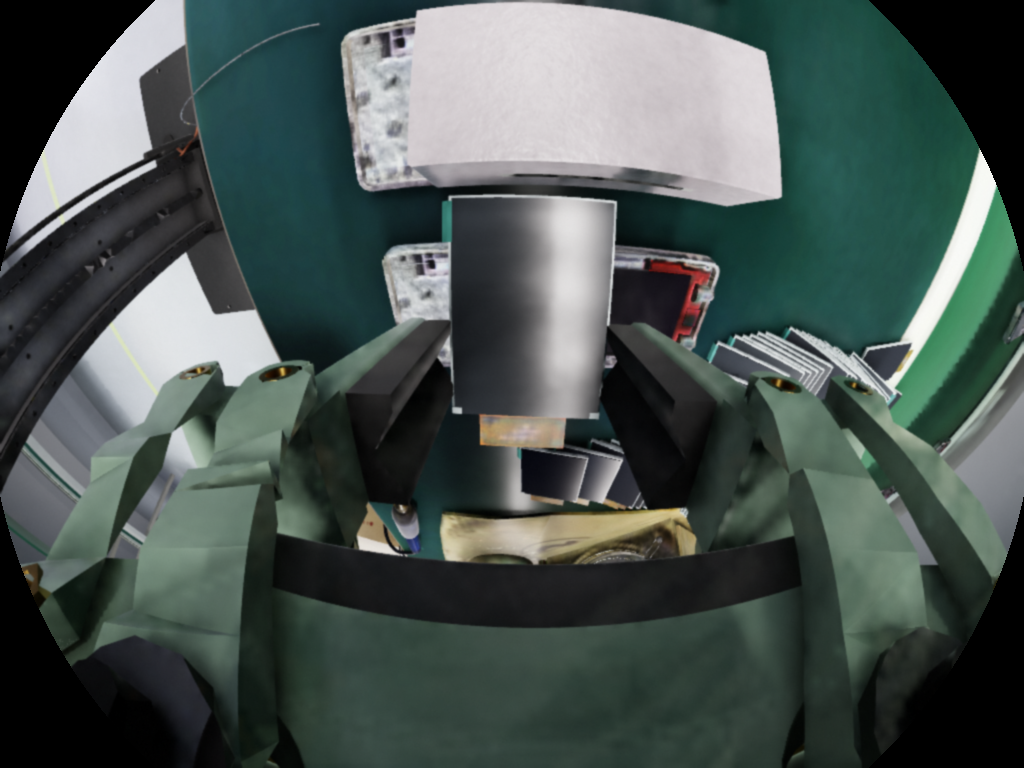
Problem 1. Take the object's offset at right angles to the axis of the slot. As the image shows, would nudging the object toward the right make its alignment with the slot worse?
No
